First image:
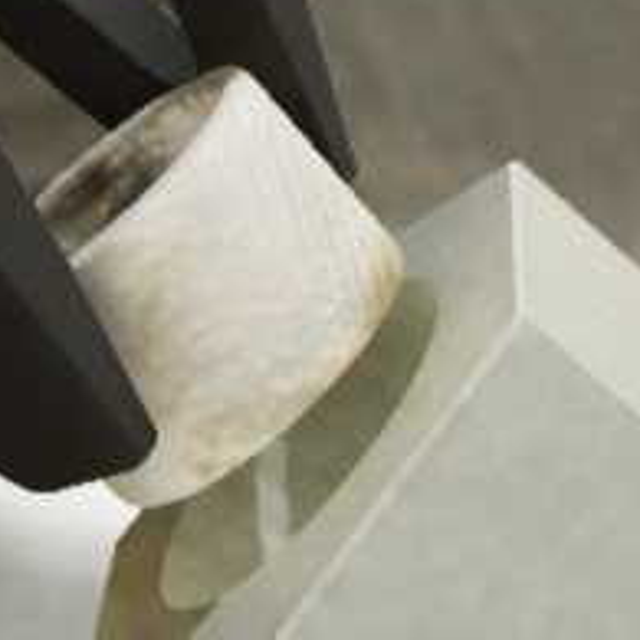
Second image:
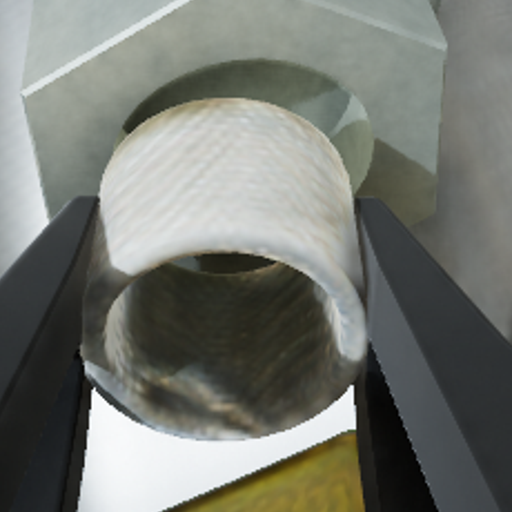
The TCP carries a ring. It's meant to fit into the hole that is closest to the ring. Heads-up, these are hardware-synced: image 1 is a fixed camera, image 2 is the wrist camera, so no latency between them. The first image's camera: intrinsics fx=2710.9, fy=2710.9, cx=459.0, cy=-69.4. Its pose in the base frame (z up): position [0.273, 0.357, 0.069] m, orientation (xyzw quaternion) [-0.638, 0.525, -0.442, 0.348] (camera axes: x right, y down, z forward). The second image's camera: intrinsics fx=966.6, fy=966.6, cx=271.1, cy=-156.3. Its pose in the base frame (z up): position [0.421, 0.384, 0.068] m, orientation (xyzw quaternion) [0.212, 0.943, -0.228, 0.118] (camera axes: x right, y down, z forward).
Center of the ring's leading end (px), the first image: (263, 374)
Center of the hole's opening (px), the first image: (298, 438)
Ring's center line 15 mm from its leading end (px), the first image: (140, 237)
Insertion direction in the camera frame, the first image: [0.72, 0.66, 0.21]
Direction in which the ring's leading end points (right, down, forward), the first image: [0.62, 0.75, 0.22]
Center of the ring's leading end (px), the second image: (226, 196)
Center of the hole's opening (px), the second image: (244, 160)
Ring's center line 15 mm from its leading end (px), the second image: (224, 302)
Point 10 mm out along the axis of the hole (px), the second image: (253, 227)
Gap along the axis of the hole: 5.0 mm
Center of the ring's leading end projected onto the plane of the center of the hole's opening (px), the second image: (222, 164)
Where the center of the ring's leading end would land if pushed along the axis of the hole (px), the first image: (309, 414)

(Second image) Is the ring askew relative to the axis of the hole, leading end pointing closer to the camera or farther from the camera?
Farther

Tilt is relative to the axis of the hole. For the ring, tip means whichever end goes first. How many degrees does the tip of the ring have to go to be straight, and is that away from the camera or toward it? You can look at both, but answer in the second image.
6.2°, toward the camera

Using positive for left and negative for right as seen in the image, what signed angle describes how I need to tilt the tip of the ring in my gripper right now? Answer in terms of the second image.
4.8°

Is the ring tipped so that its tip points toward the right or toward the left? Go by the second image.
Its tip points toward the right.

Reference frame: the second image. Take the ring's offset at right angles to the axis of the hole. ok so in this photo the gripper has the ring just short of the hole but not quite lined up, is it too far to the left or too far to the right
too far to the left

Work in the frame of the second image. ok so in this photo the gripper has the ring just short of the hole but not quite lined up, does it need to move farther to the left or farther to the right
farther to the right

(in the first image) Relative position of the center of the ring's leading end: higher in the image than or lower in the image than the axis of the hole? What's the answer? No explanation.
Higher
